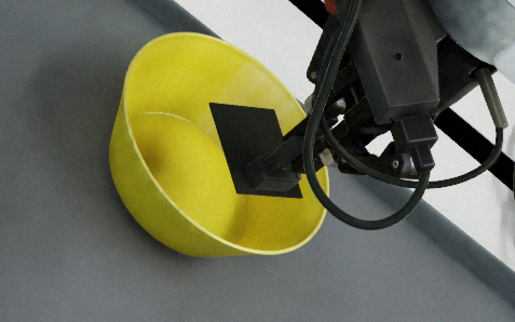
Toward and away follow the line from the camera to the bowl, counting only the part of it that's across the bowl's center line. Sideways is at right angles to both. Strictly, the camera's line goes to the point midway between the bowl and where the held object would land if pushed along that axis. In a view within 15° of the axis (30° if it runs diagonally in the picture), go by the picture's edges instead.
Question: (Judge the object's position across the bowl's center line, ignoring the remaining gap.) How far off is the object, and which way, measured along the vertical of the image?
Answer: 17.5 mm toward the bottom
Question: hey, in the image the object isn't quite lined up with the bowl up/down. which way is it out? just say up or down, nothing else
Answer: down
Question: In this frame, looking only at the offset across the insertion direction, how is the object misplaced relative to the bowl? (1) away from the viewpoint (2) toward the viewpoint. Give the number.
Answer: 1
